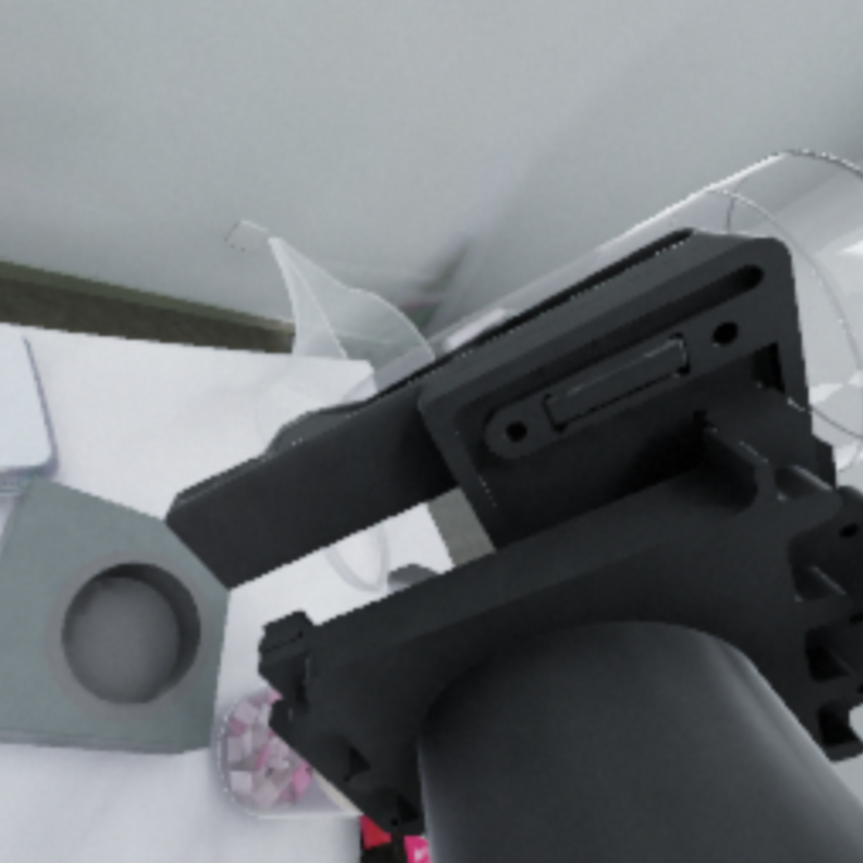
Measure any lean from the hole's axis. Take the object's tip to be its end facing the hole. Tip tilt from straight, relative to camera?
19° toward the camera.

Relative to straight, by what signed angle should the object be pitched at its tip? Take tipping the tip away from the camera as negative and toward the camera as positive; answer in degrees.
-19°

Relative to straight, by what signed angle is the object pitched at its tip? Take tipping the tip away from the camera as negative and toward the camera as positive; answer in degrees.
+19°
